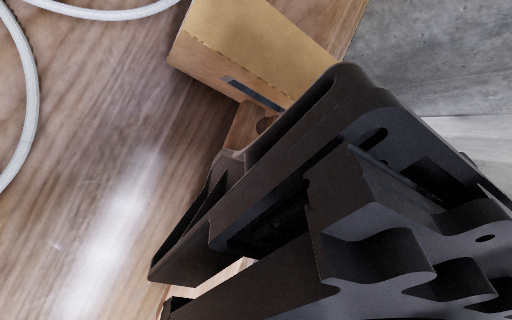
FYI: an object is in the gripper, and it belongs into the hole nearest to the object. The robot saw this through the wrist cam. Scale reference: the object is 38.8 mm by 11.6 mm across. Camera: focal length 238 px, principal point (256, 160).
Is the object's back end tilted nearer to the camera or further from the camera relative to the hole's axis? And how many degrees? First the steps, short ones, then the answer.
If it were straight, the object would be seen about 76° from end-on
It's seen about 75° from end-on
Its back end leans 76 - 75 = 1° nearer to the camera, so its leading end points further from the camera
Answer: nearer, 1 deg

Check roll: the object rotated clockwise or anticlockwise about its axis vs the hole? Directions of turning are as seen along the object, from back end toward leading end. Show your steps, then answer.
Across its leading end, its midline runs from (243, 100) to (290, 124)
Matched to the hole, that would run from (244, 99) to (288, 124)
So it's rolled about 8° anticlockwise
Answer: anticlockwise

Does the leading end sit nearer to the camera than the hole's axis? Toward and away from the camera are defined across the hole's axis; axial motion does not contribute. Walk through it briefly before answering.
Leading end at (267, 112), hole at (258, 97)
Gap along the axis ≈ 2.1 mm
Pushed straight in, it lands at (269, 110)
Its miss has a component of 7.4 px further from the camera
Scale that way ≈ 0.41 px/mm
Offset = 7.4 / 0.41 = 18.0 mm
Answer: no

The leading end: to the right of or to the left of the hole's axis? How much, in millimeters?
right, 9.7 mm
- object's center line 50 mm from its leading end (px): (241, 180)
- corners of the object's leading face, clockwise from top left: (240, 101), (245, 98), (294, 123), (287, 125)
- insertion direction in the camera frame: [0.38, -0.93, 0.04]
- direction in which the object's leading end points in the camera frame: [0.36, -0.93, 0.07]
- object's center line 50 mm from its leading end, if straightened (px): (240, 180)
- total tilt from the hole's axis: 2 deg
